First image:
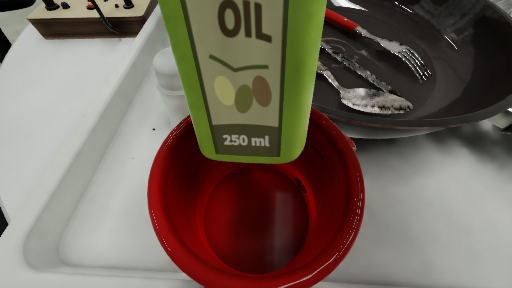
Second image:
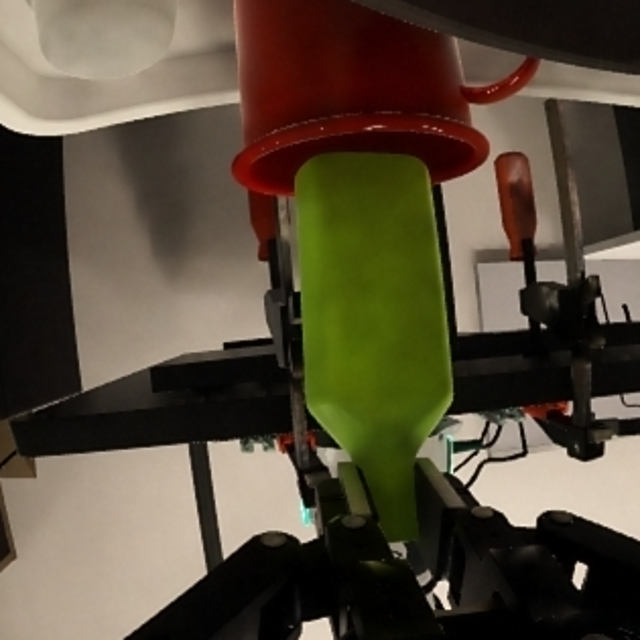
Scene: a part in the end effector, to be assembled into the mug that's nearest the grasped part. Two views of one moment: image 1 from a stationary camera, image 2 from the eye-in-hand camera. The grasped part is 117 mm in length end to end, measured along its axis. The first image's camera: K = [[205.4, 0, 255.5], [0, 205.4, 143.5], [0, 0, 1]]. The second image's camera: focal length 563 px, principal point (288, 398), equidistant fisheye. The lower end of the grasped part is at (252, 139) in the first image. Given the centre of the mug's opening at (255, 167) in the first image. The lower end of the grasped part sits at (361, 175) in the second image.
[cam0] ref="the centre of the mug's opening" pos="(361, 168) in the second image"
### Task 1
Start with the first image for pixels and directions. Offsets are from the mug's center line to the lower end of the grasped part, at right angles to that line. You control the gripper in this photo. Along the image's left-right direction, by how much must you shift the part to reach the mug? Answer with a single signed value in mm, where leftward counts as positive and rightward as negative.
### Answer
-1 mm

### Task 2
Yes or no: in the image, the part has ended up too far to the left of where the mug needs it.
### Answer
Yes

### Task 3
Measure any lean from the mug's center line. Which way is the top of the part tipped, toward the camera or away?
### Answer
away

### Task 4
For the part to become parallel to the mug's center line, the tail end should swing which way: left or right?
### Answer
right

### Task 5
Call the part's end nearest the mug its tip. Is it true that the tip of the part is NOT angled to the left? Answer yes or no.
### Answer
yes

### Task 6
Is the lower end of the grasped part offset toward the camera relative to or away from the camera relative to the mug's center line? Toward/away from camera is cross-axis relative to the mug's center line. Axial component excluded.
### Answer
away

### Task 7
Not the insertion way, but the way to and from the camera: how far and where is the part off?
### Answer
11 mm too far from the camera

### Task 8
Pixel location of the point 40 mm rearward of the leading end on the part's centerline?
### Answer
(246, 38)

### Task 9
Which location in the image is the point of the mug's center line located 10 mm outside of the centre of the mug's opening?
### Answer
(255, 155)

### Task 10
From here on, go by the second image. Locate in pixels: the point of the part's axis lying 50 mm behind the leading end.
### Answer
(374, 316)

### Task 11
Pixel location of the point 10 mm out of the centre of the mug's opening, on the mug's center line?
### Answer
(364, 195)

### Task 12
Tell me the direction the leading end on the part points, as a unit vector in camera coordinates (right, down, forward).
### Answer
[-0.04, -0.99, 0.14]

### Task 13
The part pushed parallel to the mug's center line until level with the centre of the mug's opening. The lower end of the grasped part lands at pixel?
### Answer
(359, 160)

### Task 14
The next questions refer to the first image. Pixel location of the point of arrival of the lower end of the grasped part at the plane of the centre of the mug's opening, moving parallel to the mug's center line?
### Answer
(252, 145)

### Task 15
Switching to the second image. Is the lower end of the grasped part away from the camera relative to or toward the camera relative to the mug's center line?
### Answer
toward

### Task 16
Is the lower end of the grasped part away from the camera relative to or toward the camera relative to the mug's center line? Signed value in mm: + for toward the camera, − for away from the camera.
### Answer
11

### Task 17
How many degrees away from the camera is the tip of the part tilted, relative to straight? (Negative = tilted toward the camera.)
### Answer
16°
